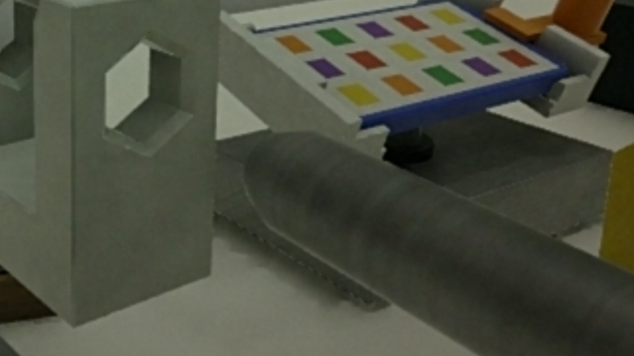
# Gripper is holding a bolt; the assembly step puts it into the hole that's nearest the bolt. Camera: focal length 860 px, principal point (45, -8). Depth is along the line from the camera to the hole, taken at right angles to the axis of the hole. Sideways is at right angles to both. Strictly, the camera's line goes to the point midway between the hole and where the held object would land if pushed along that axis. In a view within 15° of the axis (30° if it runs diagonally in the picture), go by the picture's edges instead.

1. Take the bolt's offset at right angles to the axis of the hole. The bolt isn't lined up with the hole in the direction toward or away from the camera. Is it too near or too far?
Too near

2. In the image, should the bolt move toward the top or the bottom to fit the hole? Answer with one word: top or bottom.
top

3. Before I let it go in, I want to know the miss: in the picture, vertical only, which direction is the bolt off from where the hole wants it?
Down

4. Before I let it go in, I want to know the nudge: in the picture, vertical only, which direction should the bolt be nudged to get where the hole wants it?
Up

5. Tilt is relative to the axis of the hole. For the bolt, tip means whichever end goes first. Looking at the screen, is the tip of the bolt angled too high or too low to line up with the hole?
Too high
